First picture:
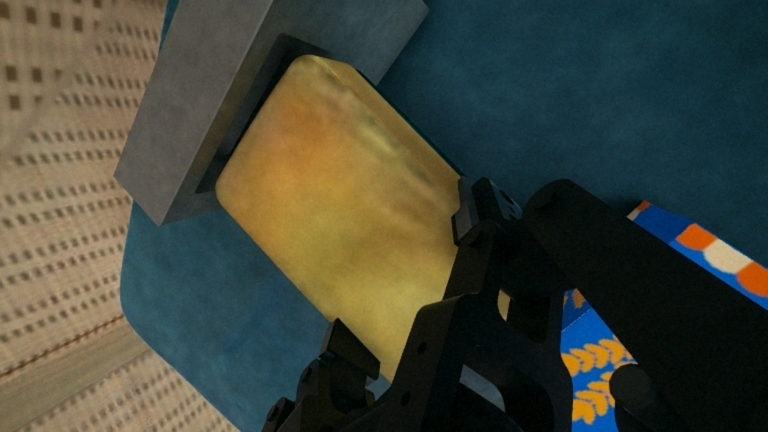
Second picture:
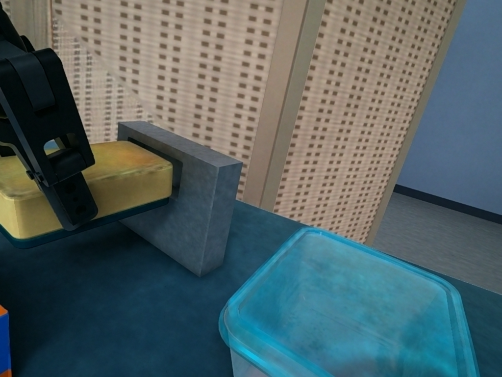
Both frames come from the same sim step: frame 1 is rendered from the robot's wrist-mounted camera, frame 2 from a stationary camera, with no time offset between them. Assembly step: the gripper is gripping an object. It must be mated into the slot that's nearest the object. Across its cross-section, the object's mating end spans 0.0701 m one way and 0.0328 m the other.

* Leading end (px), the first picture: (275,124)
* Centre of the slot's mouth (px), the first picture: (264,124)
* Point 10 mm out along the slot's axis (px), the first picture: (281,141)
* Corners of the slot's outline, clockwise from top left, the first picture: (279,31), (335,53), (255,182), (192,195)
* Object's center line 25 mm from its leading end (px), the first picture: (320,170)
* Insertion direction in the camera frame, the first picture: [-0.70, -0.70, 0.12]
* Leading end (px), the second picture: (150,169)
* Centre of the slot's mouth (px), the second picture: (151,167)
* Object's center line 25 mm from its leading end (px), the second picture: (122,175)
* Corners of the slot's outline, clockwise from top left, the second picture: (127,136), (183,162), (177,201), (125,172)
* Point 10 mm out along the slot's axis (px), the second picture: (141,169)
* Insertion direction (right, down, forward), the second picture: [0.58, -0.18, 0.80]
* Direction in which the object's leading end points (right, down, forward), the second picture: [0.63, -0.22, 0.75]
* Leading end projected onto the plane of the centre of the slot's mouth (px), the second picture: (154,168)
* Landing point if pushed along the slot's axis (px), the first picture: (268,116)
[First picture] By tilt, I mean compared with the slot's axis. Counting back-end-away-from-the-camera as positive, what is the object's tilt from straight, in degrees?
5 degrees
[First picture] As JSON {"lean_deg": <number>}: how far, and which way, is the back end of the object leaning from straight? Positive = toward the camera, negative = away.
{"lean_deg": -5}
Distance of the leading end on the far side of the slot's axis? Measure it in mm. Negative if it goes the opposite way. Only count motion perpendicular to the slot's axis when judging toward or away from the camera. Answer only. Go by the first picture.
-2
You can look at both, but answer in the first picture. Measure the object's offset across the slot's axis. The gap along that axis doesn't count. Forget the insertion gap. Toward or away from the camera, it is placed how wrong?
Too much toward the camera
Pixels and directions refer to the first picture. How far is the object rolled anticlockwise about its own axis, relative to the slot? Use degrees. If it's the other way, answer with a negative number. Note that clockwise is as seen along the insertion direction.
1
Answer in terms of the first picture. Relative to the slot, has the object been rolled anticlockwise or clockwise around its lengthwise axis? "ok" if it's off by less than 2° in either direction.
ok
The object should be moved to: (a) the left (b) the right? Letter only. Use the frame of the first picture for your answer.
a
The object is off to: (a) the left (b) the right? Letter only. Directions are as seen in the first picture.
b
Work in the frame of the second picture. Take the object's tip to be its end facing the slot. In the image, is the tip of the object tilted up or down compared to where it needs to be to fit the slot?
up
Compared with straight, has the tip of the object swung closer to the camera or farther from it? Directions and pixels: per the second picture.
closer
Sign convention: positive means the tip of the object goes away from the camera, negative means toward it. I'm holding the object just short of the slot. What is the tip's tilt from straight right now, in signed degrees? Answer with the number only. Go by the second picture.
-4
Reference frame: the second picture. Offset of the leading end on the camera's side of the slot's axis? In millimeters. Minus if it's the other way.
3
